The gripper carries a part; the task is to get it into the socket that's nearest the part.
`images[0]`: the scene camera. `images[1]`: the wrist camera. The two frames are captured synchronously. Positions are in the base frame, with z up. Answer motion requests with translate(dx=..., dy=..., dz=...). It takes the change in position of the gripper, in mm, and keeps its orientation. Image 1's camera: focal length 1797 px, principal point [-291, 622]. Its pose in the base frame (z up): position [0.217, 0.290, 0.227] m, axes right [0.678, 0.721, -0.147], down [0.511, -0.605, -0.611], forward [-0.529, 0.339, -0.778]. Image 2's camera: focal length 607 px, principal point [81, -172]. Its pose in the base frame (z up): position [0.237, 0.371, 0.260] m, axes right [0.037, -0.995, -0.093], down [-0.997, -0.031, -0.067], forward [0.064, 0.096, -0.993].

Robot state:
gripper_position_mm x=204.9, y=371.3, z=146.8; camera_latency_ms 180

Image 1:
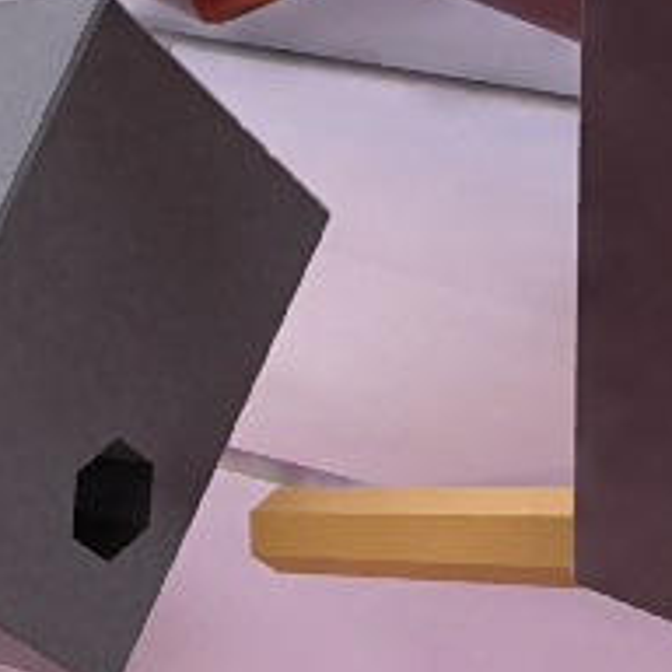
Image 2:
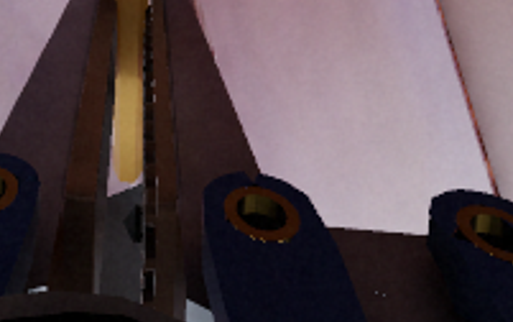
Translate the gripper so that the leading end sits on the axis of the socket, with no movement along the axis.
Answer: translate(dx=-1.8, dy=-4.3, dz=3.6)
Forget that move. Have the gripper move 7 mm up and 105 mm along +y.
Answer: translate(dx=0.0, dy=105.0, dz=7.0)
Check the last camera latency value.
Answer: 180 ms
